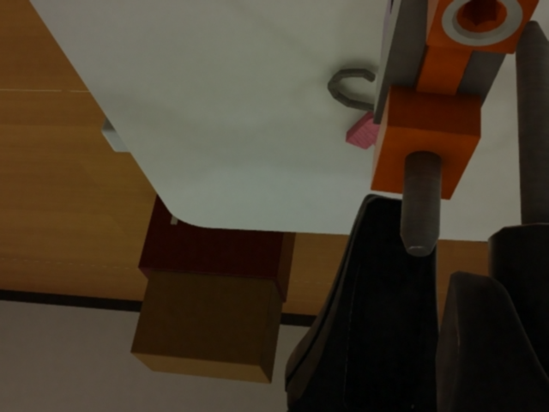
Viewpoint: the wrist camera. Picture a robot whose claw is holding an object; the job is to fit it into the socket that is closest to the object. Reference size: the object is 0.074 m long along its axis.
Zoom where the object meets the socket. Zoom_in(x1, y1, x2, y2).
zoom_in(319, 0, 549, 230)
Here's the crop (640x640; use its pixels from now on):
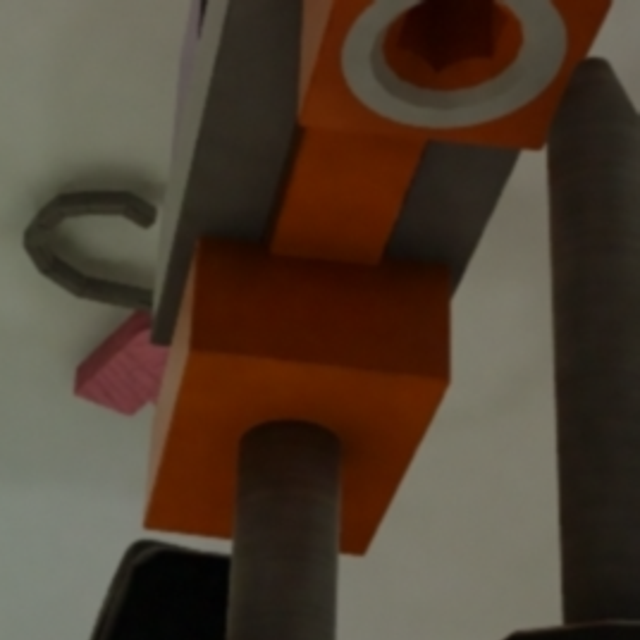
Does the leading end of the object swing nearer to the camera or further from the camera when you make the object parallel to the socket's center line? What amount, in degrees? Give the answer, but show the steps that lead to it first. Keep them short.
Leading end at (591, 61)
30 mm back along its center line: (608, 491)
If it were straight, that would be at (609, 438)
The difference has a component of 66.8 px further from the camera
At about 8.63 px/mm, that's 66.8 / 8.63 = 7.7 mm
Its back end leans asin(7.7 / 30) = 15° that way, so its leading end points nearer to the camera
Answer: 15 degrees further
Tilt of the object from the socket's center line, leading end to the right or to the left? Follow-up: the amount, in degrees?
0 degrees
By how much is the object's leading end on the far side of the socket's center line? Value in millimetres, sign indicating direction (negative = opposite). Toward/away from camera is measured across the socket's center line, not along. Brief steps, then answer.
Leading end at (591, 61), socket at (452, 54)
Gap along the axis ≈ 2.9 mm
Pushed straight in, it lands at (589, 30)
Its miss has a component of 8.2 px nearer to the camera
Scale that way ≈ 10.45 px/mm
Offset = 8.2 / 10.45 = 0.8 mm
Answer: -0.8
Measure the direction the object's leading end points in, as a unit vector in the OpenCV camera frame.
[0.05, -0.97, 0.23]
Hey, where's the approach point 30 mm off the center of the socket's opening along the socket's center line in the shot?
(453, 413)
